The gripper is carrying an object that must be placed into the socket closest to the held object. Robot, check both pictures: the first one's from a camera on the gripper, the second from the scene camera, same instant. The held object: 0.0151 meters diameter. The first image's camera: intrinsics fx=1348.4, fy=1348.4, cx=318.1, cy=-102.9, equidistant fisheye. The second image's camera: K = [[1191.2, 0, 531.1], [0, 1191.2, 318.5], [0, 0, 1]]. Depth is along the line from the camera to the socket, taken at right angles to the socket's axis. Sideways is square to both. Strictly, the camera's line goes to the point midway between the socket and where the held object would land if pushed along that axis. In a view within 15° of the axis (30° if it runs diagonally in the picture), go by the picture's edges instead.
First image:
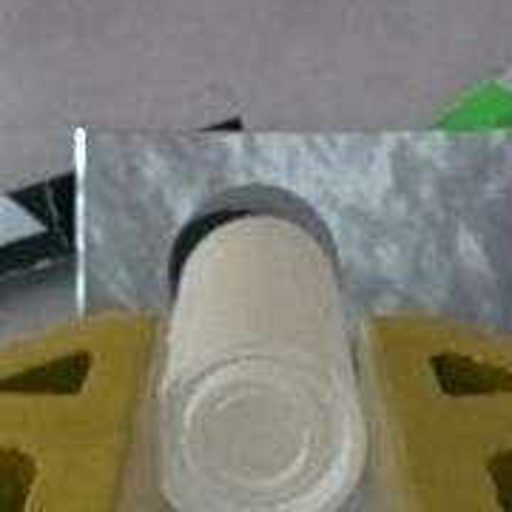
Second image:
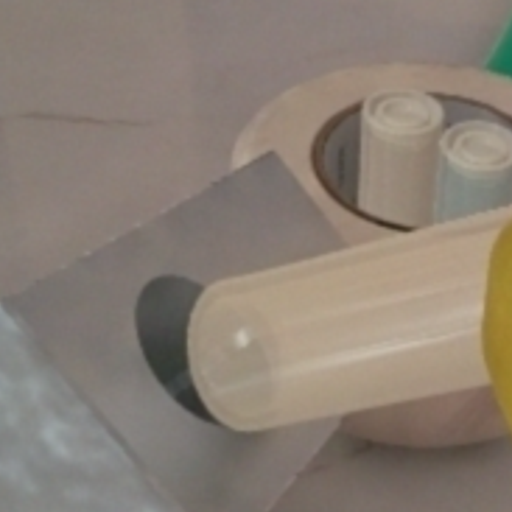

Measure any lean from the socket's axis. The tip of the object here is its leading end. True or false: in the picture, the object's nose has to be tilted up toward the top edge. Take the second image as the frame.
False

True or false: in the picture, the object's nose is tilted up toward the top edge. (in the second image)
True

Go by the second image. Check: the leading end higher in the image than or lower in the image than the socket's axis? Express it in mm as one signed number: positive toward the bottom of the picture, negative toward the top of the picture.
2.4

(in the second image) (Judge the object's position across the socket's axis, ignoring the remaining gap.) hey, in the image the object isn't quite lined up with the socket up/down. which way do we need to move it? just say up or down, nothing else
up
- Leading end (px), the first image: (259, 292)
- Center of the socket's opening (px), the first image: (255, 270)
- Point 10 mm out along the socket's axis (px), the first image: (269, 263)
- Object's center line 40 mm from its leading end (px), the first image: (256, 440)
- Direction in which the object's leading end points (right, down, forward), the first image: [-0.04, 0.03, 1.00]
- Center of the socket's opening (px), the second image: (206, 351)
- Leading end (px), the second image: (240, 356)
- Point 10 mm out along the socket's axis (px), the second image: (277, 299)
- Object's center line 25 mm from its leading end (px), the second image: (458, 305)
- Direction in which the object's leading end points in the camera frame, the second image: [-0.88, 0.20, 0.43]
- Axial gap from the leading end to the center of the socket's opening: 2.8 mm
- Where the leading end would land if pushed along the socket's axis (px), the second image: (221, 370)
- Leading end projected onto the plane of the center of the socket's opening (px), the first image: (255, 293)

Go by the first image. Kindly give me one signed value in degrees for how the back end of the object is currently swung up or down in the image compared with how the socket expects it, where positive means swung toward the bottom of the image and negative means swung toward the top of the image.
+18°
